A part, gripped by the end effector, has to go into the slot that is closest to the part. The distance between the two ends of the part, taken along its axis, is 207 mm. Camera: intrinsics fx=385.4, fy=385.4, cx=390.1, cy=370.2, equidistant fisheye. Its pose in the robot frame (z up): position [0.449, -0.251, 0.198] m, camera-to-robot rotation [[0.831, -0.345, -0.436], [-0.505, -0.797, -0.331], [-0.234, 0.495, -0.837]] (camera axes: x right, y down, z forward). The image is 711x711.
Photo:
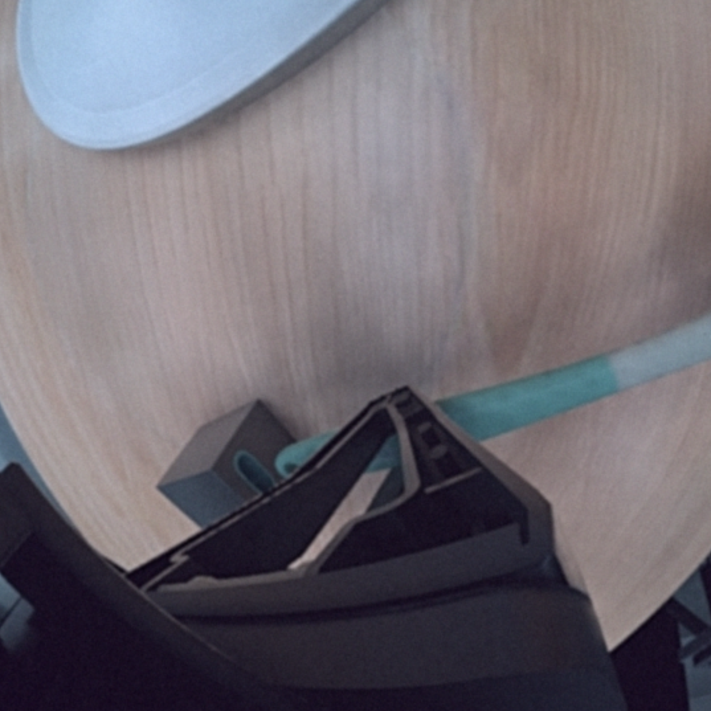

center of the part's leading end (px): [281, 469]
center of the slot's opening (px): [255, 474]
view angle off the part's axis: 43°
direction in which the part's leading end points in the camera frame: [-0.83, 0.32, 0.45]
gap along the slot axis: 9.3 mm
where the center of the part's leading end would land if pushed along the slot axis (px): [264, 473]
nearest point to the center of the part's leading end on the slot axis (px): [272, 470]
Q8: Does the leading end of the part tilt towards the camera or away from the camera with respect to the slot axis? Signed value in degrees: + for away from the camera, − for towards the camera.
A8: 1
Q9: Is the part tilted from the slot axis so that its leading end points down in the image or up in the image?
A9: up
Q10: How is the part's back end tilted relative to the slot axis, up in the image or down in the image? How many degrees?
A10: 2° down
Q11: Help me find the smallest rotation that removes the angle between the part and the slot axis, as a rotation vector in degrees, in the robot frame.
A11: [0, 2, 1]
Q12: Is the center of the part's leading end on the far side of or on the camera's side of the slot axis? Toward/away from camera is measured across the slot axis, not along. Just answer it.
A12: far side
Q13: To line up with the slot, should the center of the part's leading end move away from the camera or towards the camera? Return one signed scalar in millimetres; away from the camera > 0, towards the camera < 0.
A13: -3.9
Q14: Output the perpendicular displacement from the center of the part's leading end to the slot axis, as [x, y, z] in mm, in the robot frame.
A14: [0.0, 2.5, 3.1]
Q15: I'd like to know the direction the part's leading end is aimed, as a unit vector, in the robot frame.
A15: [-1.00, 0.01, -0.03]
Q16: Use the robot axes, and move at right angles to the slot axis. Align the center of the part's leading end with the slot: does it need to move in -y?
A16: no
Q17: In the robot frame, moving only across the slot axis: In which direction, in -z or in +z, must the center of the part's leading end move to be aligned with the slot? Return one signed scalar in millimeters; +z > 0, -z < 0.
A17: 3.1
